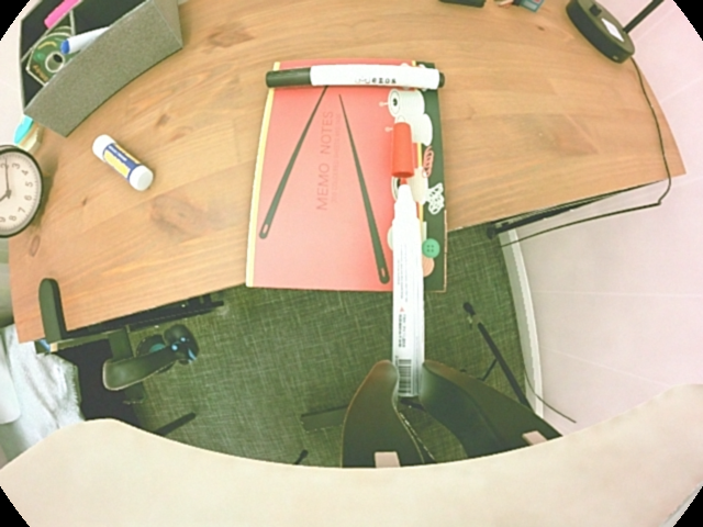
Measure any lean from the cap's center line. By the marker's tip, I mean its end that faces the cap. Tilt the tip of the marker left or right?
Right

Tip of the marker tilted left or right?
Left

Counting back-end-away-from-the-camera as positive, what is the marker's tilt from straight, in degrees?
-15 degrees

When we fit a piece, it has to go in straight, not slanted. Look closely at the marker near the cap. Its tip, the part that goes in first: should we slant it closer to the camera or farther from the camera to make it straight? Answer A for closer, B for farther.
A

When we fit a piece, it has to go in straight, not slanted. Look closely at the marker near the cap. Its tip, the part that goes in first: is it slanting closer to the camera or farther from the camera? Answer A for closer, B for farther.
B
